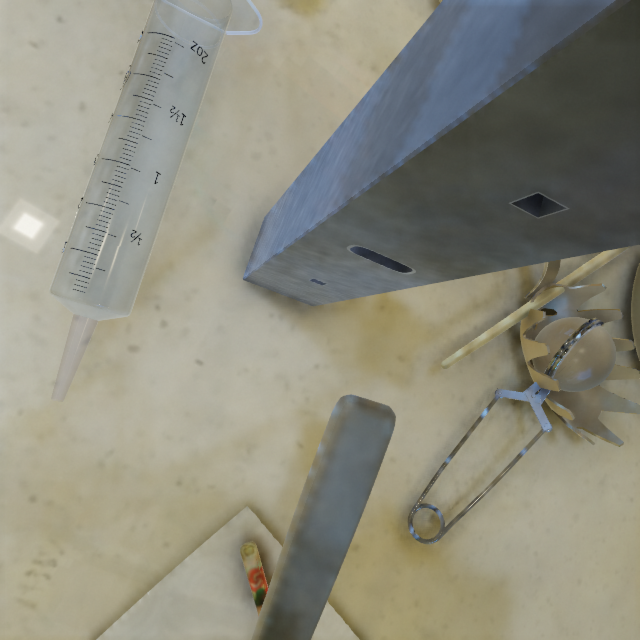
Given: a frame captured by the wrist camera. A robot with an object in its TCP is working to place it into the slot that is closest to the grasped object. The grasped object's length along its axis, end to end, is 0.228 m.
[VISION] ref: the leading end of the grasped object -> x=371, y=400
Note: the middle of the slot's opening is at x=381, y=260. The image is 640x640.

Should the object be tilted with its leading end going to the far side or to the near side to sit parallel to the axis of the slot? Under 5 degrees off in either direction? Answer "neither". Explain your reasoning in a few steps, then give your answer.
Leading end at x=371, y=400
50 mm back along its center line: x=291, y=609
If it were straight, that would be at x=299, y=637
The difference has a component of 19.1 px to the far side
At about 2.38 px/mm, that's 19.1 / 2.38 = 8.0 mm
Its rear end leans asin(8.0 / 50) = 9° that way, so its leading end points to the near side
=> Far side
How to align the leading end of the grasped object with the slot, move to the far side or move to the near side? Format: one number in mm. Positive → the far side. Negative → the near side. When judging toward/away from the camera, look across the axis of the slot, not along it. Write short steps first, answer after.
Leading end at x=371, y=400, slot at x=381, y=260
Gap along the axis ≈ 34.3 mm
Pushed straight in, it lands at x=415, y=255
Its miss has a component of 13.6 px to the near side
Scale that way ≈ 1.28 px/mm
Offset = 13.6 / 1.28 = 10.6 mm
=> 10.6
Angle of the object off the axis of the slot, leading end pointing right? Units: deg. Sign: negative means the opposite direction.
4
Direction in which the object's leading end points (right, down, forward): [0.35, -0.94, -0.04]
